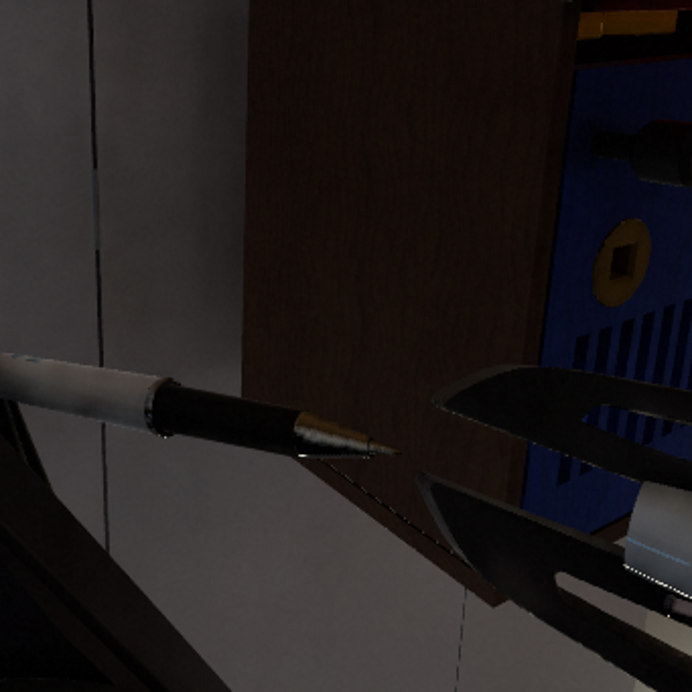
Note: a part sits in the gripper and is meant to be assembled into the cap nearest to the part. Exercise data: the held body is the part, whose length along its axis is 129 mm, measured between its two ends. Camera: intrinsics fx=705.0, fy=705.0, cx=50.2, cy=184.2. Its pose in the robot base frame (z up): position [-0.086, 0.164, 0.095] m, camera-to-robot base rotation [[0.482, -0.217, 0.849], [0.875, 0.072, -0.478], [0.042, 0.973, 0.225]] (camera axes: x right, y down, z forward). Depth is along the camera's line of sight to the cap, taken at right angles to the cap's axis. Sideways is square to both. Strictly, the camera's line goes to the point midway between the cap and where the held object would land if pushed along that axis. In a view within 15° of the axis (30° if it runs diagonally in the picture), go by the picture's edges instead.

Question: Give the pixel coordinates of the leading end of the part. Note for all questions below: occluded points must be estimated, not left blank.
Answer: (401, 453)
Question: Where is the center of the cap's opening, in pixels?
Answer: (639, 523)
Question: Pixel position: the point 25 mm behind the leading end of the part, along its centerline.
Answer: (227, 419)
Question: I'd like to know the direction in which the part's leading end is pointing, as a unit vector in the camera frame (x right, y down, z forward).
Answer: [0.67, -0.08, -0.74]
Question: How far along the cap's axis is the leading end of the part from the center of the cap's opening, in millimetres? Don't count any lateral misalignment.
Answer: 23 mm
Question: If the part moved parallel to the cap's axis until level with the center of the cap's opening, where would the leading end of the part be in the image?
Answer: (640, 552)
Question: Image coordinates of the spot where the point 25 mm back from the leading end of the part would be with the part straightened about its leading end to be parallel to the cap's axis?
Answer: (233, 383)
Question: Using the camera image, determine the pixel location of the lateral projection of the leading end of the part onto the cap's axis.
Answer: (394, 428)
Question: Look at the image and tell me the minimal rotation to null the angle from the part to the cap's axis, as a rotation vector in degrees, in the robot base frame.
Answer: [10, 4, 5]
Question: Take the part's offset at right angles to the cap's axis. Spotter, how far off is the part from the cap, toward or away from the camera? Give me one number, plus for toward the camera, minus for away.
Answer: -4 mm
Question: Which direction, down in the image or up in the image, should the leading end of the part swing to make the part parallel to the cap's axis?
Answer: Down
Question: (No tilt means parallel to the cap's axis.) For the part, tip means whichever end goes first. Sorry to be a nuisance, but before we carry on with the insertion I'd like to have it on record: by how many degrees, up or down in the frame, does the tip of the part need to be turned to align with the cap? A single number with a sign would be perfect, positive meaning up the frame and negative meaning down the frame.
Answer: -12°
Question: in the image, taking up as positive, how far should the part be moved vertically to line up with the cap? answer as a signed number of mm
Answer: +3 mm
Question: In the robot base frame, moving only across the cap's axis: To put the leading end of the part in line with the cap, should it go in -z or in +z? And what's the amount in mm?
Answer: -z, 4 mm
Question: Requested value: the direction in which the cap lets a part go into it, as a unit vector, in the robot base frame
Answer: [-0.38, 0.92, -0.03]
